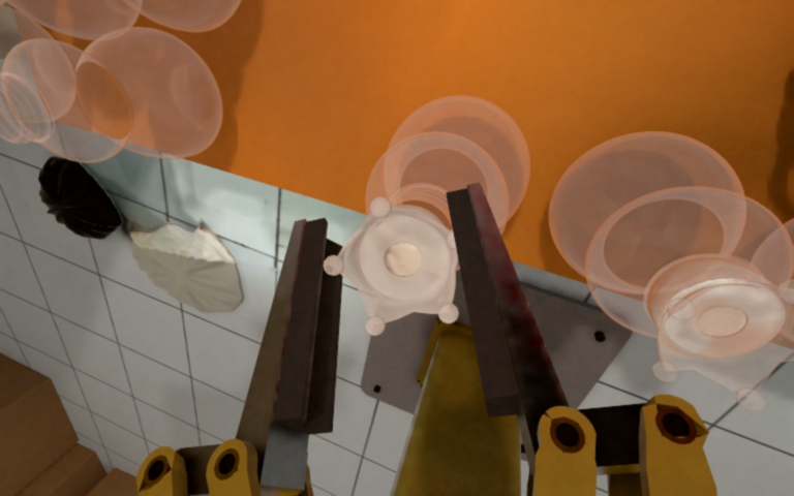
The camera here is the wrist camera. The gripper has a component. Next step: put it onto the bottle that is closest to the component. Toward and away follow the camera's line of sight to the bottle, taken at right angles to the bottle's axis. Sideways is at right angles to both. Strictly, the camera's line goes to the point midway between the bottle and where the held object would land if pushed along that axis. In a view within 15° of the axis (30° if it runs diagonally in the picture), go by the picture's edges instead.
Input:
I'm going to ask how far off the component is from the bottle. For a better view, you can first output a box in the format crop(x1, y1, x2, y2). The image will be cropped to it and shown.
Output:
crop(320, 140, 500, 320)
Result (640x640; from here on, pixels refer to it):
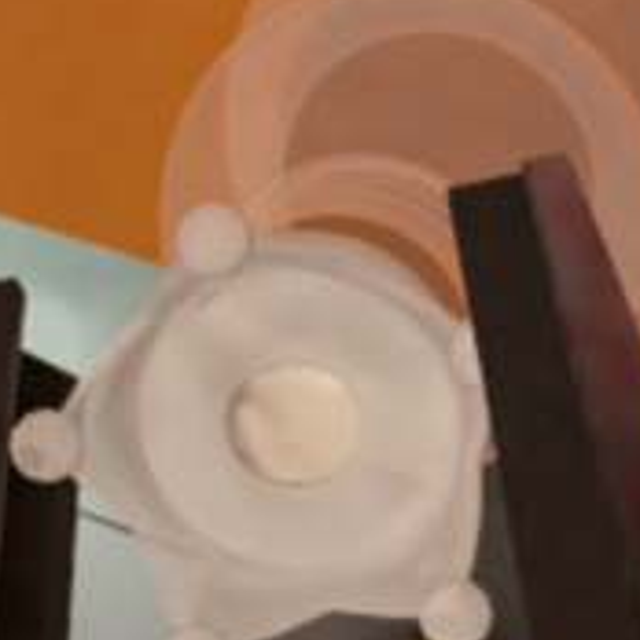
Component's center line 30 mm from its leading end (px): (274, 474)
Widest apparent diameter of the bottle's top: 290 px
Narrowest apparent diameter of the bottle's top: 258 px

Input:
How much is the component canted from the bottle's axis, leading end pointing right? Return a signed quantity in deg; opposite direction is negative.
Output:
-4

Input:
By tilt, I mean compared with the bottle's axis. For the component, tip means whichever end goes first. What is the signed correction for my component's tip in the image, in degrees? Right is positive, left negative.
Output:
4°
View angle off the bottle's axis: 29°
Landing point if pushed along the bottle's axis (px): (319, 364)
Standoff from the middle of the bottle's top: 6.1 mm
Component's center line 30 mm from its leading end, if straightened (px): (225, 515)

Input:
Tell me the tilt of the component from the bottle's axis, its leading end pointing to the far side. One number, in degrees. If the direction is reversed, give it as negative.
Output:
14
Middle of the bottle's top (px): (340, 340)
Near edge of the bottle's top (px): (413, 223)
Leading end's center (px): (306, 386)
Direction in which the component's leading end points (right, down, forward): [0.13, -0.29, 0.95]

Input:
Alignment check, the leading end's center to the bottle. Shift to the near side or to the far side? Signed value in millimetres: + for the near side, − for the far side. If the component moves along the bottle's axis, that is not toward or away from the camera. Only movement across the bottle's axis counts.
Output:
4.6

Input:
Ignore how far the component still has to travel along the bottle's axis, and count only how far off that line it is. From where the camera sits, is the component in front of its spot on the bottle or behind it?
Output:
behind
